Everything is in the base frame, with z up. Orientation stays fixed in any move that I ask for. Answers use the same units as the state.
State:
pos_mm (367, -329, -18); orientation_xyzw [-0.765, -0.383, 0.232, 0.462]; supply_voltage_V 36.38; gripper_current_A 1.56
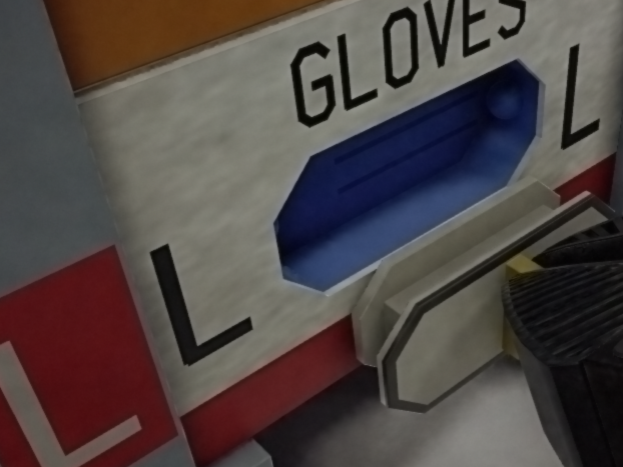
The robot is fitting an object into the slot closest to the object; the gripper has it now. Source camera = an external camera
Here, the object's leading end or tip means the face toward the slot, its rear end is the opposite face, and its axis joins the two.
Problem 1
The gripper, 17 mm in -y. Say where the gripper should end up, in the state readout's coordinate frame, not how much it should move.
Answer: (367, -346, -18)
